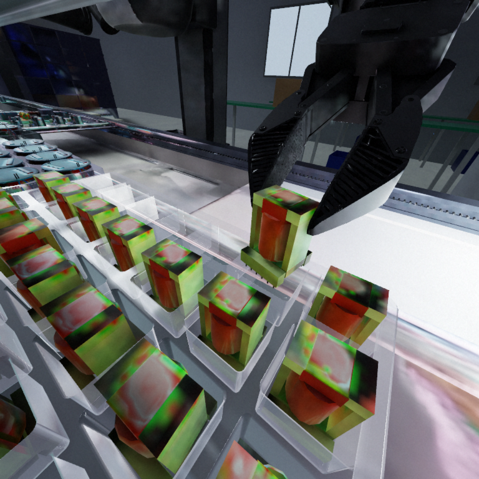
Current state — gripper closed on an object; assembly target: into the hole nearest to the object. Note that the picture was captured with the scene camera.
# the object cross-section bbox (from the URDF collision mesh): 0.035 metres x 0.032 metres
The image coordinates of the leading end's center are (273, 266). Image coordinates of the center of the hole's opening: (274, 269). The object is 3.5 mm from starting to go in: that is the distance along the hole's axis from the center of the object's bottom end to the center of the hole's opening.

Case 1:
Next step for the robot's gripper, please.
Roll the object 12° anticlockwise, as seen from its back end. Then push it straight in.

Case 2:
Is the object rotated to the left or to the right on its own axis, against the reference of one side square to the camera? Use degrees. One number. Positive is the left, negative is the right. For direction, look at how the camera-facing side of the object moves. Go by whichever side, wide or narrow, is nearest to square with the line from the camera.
+33

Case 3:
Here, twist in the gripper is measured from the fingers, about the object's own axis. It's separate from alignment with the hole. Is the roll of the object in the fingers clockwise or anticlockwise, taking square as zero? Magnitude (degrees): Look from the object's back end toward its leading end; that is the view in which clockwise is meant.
12° clockwise

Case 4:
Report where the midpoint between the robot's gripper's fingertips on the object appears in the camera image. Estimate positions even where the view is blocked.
(279, 221)

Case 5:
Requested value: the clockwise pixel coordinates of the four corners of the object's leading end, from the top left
(245, 265), (274, 247), (302, 266), (273, 288)

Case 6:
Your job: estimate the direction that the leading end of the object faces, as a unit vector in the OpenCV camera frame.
[-0.03, 0.79, 0.61]

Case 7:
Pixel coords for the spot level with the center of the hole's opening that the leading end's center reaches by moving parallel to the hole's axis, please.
(273, 269)

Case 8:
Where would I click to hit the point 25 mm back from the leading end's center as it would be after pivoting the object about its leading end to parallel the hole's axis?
(280, 237)

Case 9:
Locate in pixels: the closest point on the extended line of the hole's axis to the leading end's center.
(275, 265)
